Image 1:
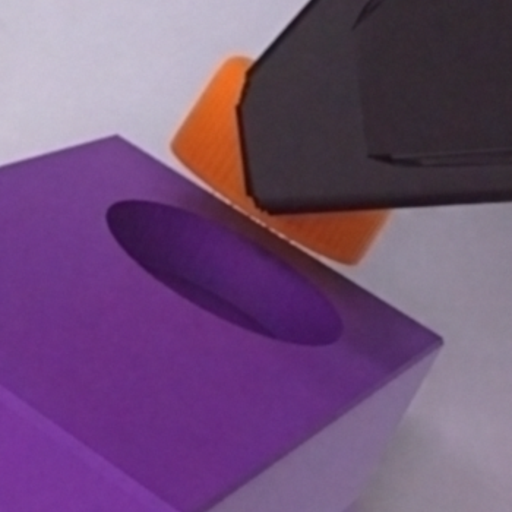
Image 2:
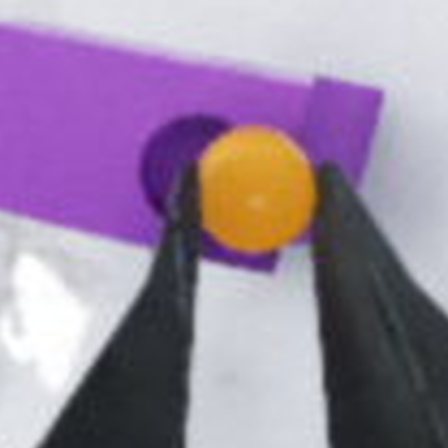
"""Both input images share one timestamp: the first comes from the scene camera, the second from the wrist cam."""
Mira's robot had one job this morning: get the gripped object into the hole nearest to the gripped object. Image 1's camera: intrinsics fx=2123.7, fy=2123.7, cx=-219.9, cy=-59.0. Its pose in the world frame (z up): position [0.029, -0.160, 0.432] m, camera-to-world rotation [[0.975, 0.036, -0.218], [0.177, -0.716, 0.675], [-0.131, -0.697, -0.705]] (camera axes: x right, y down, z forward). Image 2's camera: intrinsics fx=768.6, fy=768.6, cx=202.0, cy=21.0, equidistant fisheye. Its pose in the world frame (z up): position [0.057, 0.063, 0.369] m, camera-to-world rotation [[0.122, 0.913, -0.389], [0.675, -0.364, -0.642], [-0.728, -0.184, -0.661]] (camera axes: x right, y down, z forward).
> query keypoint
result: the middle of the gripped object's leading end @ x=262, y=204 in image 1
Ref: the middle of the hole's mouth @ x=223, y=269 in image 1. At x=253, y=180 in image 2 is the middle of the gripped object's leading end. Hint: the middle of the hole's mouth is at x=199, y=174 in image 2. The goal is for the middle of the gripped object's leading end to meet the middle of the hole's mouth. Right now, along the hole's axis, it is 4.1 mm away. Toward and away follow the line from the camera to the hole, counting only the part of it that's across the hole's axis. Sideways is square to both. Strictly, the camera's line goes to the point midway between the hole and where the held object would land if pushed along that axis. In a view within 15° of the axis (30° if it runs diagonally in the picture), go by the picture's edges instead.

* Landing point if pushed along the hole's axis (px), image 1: x=244, y=240
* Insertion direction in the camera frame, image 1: [-0.38, 0.88, 0.28]
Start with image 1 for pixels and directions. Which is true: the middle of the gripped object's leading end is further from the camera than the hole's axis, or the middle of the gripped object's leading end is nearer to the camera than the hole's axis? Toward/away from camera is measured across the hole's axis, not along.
Further
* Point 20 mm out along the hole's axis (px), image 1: x=322, y=83
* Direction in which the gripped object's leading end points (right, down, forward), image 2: [0.01, -0.12, 0.99]
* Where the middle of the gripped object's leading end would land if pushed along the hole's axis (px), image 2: x=255, y=175
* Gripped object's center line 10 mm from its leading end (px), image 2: x=256, y=198
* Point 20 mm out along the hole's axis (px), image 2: x=180, y=202
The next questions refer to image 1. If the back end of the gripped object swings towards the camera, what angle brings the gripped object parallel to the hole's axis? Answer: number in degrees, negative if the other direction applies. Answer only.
8
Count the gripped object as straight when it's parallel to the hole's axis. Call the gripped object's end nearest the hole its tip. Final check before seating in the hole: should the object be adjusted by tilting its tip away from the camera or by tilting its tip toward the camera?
It should be adjusted by tilting its tip 8° away from the camera.
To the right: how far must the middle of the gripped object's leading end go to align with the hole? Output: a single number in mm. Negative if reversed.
-0.4
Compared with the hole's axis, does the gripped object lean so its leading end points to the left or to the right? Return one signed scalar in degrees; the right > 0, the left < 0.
-5
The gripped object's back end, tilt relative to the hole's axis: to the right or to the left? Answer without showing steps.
Right
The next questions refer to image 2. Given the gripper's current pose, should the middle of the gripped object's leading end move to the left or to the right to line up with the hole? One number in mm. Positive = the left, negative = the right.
9.3
